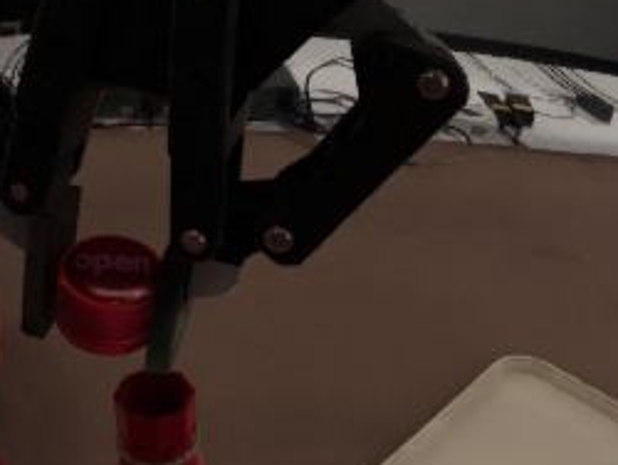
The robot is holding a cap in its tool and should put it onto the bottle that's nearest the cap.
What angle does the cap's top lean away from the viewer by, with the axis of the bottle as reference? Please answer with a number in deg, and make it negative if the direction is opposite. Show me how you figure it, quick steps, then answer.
If it were straight, the cap would be seen about 55° from end-on
It's seen about 43° from end-on
Its top leans 55 - 43 = 12° toward the viewer, so its leading end points away from the viewer
Final answer: -12
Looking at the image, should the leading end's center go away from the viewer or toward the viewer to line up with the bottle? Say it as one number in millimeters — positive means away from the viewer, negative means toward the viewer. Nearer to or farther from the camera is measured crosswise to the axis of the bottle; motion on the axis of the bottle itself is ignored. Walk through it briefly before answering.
Leading end at (108, 314), bottle at (154, 392)
Gap along the axis ≈ 26.5 mm
Pushed straight on, it lands at (115, 388)
Its miss has a component of 7.9 px away from the viewer
Scale that way ≈ 2.27 px/mm
Offset = 7.9 / 2.27 = 3.5 mm
Final answer: -3.5
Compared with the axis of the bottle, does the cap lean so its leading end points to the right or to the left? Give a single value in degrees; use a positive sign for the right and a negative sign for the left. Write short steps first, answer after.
Leading end at (108, 314)
10 mm back along its center line: (110, 288)
If it were straight, that would be at (106, 283)
The difference has a component of 4.5 px to the right
At about 3.79 px/mm, that's 4.5 / 3.79 = 1.2 mm
Its top leans asin(1.2 / 10) = 7° that way, so its leading end points to the left
Final answer: -7
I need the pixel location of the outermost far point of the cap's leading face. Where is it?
(108, 277)
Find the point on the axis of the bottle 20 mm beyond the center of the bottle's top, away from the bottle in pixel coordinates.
(151, 338)
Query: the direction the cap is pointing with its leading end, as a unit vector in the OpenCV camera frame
[-0.25, 0.67, 0.70]
